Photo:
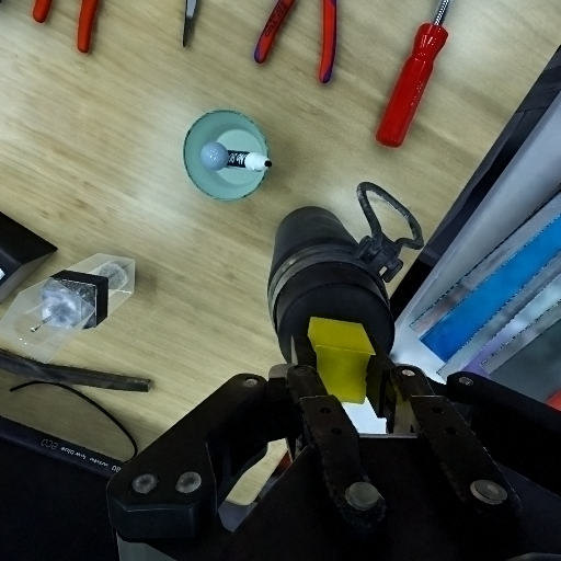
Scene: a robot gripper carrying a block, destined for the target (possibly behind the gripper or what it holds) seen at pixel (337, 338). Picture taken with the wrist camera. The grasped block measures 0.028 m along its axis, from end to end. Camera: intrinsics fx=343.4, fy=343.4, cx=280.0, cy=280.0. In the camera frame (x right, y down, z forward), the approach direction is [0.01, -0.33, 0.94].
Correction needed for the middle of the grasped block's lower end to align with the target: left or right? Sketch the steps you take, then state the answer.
Leading end at (331, 342), target at (337, 338)
Gap along the axis ≈ 9.9 mm
Pushed straight on, it lands at (329, 333)
Its miss has a component of 6.0 px left
Scale that way ≈ 1.86 px/mm
Offset = 6.0 / 1.86 = 3.2 mm
=> right
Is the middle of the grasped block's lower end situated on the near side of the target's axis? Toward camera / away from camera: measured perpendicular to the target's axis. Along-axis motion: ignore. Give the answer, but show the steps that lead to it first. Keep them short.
Leading end at (331, 342), target at (337, 338)
Gap along the axis ≈ 9.9 mm
Pushed straight on, it lands at (329, 333)
Its miss has a component of 7.0 px to the near side
Scale that way ≈ 1.64 px/mm
Offset = 7.0 / 1.64 = 4.3 mm
=> yes
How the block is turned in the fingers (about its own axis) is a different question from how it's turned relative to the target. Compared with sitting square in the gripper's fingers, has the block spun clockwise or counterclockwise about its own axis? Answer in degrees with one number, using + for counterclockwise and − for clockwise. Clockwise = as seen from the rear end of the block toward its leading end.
-6
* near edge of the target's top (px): (323, 287)
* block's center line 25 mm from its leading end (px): (338, 371)
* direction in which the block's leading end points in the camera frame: [0.02, -0.34, 0.94]
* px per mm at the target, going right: 1.9
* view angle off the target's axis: 30°
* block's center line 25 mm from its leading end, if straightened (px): (338, 371)
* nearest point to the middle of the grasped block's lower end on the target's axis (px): (339, 348)
